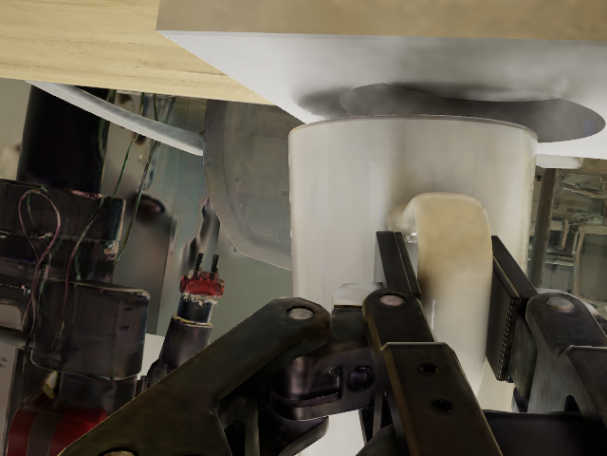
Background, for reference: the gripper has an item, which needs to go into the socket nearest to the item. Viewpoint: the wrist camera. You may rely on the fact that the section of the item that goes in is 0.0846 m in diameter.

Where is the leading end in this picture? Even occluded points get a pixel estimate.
(409, 136)
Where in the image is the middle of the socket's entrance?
(465, 117)
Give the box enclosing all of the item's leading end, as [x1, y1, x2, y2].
[288, 112, 537, 151]
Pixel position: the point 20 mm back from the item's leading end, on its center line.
(407, 193)
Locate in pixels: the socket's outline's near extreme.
(477, 83)
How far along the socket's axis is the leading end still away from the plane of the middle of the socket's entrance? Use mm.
7.2 mm
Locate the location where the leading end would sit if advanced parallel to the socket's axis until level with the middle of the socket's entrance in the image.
(412, 115)
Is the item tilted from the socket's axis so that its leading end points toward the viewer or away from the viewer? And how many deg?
toward, 1°
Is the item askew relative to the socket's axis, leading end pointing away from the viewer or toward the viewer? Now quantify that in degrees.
toward, 1°
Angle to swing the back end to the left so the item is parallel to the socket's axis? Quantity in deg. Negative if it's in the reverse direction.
6
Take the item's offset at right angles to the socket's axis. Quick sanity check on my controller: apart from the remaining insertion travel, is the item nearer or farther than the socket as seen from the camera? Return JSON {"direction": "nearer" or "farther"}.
{"direction": "farther"}
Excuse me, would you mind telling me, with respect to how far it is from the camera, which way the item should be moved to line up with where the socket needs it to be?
Nearer the camera
